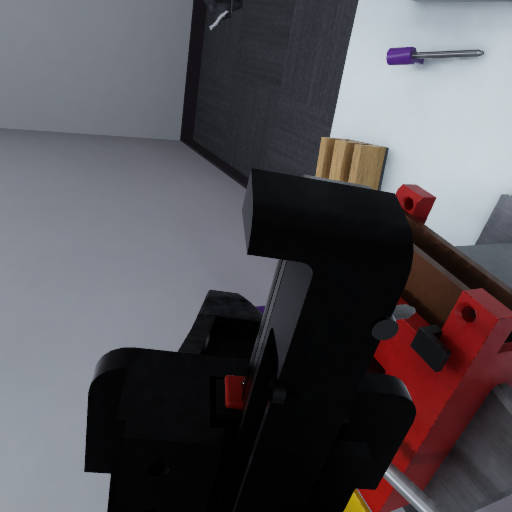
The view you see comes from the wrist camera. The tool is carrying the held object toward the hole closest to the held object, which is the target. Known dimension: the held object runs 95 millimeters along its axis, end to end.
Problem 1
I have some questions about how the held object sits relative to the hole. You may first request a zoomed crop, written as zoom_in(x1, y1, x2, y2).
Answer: zoom_in(360, 200, 510, 350)
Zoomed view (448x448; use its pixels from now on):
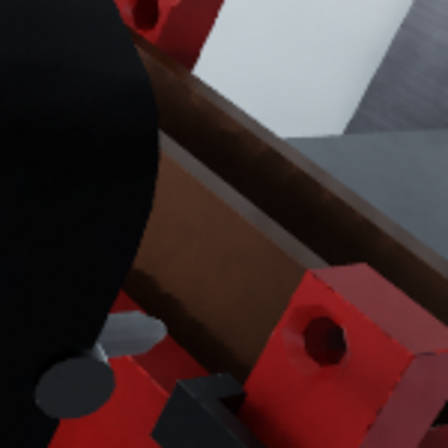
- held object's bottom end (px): (161, 329)
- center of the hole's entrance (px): (315, 342)
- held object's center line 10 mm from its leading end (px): (108, 336)
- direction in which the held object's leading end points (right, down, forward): [0.89, -0.04, 0.45]
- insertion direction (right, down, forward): [0.88, -0.05, 0.47]
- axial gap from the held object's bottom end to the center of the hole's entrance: 28.2 mm
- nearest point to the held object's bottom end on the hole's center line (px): (180, 364)
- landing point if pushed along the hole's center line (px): (296, 310)

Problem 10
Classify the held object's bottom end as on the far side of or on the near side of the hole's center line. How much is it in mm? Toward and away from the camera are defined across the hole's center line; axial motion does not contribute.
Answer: far side, 2.1 mm

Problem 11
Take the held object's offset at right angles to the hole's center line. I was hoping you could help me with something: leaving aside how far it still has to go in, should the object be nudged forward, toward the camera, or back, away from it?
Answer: forward

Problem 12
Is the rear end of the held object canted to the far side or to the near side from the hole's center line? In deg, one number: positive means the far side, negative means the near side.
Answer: 1
